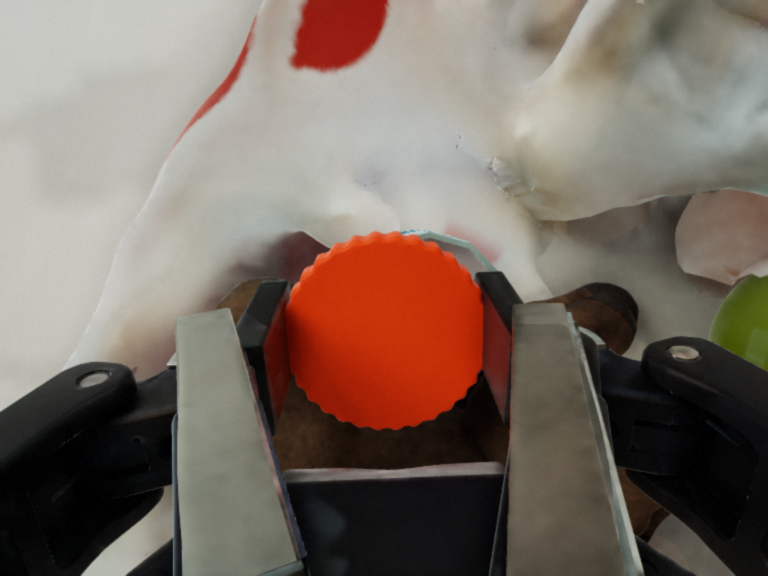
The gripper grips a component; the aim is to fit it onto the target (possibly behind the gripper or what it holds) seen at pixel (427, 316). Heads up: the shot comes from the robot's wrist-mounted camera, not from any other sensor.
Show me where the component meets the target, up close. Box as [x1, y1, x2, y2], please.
[80, 10, 530, 460]
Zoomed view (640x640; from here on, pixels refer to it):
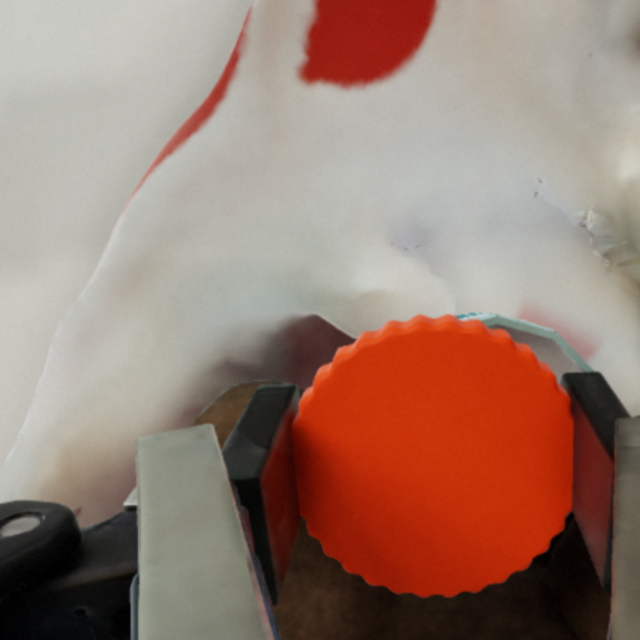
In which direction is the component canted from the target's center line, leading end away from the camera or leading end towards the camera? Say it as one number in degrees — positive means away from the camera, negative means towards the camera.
-6
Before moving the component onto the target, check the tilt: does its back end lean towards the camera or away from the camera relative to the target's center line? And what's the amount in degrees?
away, 6 degrees
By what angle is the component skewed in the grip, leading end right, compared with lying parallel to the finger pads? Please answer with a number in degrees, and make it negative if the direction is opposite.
0
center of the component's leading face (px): (435, 453)
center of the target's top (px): (494, 435)
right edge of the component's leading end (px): (575, 423)
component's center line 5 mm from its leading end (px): (435, 463)
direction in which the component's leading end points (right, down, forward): [-0.02, -0.30, 0.95]
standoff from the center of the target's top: 8.7 mm
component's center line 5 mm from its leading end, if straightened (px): (435, 460)
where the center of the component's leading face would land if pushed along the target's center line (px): (434, 440)
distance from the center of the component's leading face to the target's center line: 11.7 mm
